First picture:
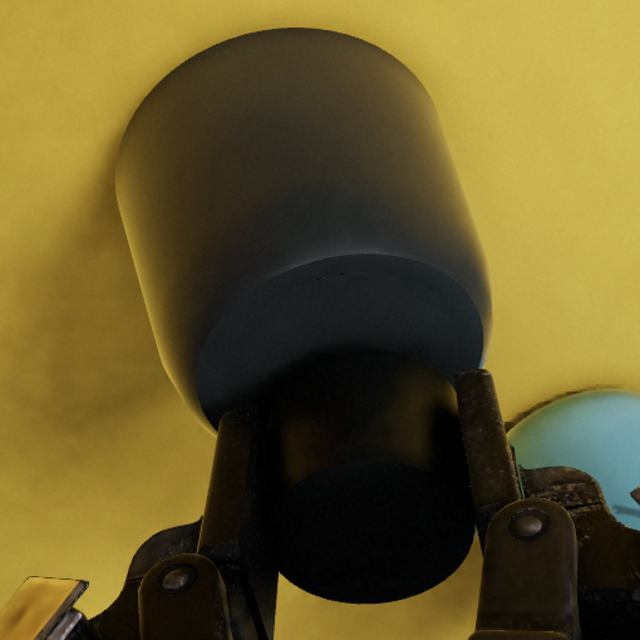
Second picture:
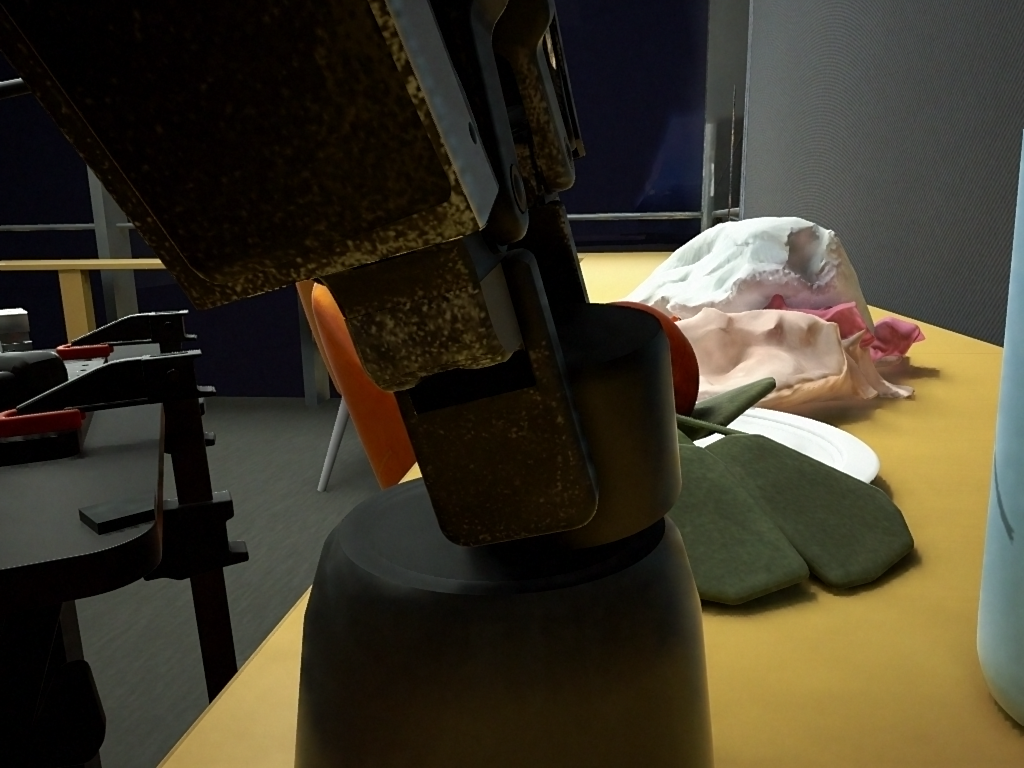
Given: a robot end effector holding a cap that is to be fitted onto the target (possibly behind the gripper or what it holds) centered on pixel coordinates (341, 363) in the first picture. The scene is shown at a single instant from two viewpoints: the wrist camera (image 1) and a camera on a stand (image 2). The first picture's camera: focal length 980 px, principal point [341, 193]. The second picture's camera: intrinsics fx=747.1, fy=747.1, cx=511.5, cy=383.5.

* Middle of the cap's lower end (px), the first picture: [365, 423]
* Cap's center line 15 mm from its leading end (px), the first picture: [368, 483]
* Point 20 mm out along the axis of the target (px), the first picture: [364, 442]
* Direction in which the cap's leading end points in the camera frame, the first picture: [-0.02, -0.51, 0.86]
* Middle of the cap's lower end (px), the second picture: [567, 488]
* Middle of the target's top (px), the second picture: [501, 522]
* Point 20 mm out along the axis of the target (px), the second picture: [499, 408]
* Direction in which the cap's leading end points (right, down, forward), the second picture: [0.14, 0.93, 0.34]
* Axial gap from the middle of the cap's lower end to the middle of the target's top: 6.3 mm
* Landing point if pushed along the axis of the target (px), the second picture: [567, 523]
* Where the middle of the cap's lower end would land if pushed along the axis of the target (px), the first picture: [358, 400]

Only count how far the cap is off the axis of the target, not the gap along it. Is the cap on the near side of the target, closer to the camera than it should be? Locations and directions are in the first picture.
No

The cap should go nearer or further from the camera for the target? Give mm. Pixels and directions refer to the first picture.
Nearer, 11.2 mm.

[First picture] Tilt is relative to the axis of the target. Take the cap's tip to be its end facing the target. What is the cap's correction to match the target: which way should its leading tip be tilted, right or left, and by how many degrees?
Left, 9.1 degrees

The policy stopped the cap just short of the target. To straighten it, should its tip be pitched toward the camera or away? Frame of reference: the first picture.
Its tip should be pitched toward the camera.

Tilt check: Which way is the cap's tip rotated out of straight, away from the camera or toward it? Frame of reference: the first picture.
The tip is rotated 5.3° away from the camera.

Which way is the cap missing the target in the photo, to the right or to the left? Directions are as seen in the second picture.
It's missing it to the right.
